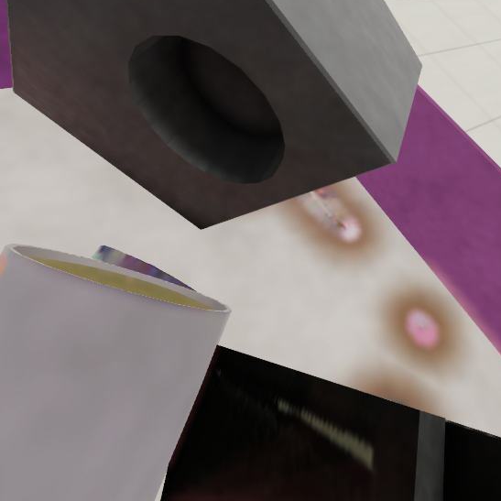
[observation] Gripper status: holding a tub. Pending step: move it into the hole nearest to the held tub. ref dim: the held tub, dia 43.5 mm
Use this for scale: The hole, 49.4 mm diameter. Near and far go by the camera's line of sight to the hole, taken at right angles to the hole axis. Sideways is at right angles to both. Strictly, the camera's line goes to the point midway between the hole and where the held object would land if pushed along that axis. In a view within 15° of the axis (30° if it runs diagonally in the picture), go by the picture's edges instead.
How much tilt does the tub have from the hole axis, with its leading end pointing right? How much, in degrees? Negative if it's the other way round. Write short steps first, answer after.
Leading end at (134, 278)
30 mm back along its center line: (62, 434)
If it were straight, that would be at (14, 443)
The difference has a component of 40.4 px right
At about 6.12 px/mm, that's 40.4 / 6.12 = 6.6 mm
Its tail end leans asin(6.6 / 30) = 13° that way, so its leading end points left
So: -13

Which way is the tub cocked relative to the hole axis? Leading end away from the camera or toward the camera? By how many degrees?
toward, 12°

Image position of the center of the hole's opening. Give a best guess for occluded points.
(206, 124)

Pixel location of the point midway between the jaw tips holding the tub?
(85, 381)

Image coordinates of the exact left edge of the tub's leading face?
(11, 243)

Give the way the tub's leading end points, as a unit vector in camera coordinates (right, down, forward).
[0.30, -0.91, 0.27]

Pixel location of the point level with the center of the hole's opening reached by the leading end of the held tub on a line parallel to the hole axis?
(235, 141)

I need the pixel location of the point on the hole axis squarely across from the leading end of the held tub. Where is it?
(93, 257)
